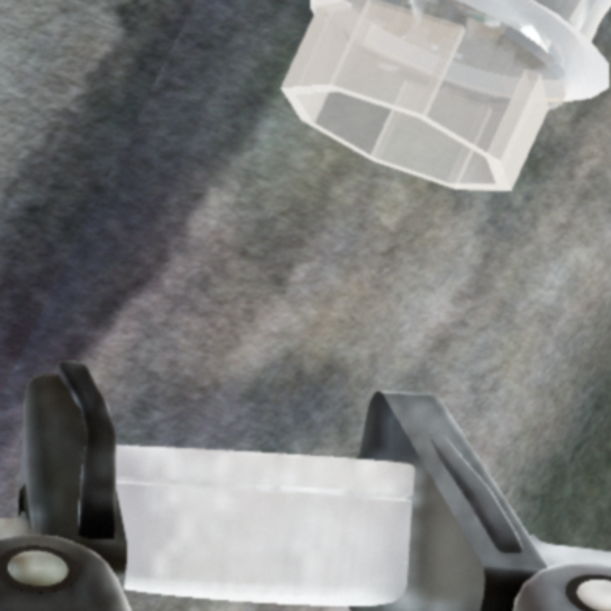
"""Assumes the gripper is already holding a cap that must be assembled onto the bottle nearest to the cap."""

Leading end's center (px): [250, 455]
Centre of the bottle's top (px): [396, 140]
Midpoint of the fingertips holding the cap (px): [219, 475]
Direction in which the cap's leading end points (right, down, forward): [0.06, -1.00, 0.02]
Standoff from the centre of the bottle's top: 32.9 mm
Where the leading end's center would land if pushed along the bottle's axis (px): [402, 119]
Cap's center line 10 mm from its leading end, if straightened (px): [203, 557]

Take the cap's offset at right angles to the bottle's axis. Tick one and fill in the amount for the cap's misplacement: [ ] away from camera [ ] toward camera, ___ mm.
Toward camera, 7.5 mm

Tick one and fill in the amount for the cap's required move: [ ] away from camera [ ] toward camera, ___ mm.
Away from camera, 7.5 mm

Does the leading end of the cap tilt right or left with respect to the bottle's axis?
Left
